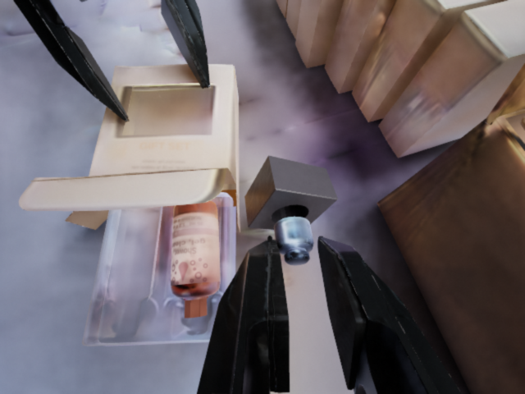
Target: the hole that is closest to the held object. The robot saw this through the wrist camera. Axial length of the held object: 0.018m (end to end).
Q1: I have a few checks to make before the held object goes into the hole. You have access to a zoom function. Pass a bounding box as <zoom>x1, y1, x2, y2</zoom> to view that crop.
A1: <zoom>250, 190, 350, 290</zoom>
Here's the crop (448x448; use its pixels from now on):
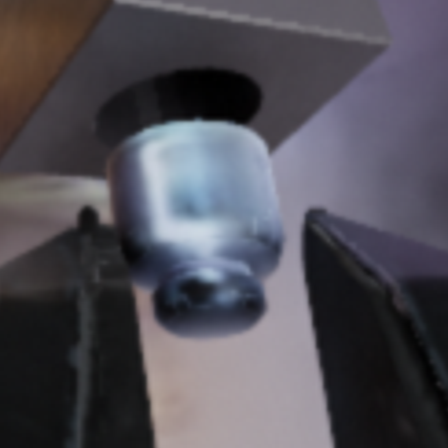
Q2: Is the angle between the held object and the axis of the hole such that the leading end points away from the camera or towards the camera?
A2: away
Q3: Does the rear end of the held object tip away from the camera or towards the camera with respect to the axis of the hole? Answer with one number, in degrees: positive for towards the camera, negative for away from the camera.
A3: 3
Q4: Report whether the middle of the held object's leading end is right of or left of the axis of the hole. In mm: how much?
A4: 0 mm
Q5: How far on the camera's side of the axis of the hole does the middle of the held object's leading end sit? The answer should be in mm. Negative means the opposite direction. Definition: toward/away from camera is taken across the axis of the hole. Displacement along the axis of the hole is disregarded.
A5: 1
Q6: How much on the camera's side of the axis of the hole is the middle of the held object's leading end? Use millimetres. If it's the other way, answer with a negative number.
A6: 1
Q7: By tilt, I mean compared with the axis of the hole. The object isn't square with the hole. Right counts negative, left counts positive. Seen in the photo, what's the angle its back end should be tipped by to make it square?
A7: -4°
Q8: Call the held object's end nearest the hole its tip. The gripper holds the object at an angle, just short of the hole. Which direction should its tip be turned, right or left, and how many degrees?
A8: Left, 4 degrees
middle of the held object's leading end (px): (185, 161)
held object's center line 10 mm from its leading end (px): (199, 245)
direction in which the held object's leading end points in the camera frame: [-0.06, -0.79, 0.61]
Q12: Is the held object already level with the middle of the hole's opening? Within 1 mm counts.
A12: no
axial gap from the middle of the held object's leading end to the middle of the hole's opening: 6 mm
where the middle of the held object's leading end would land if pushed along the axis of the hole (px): (174, 111)
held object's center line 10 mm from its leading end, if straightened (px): (205, 246)
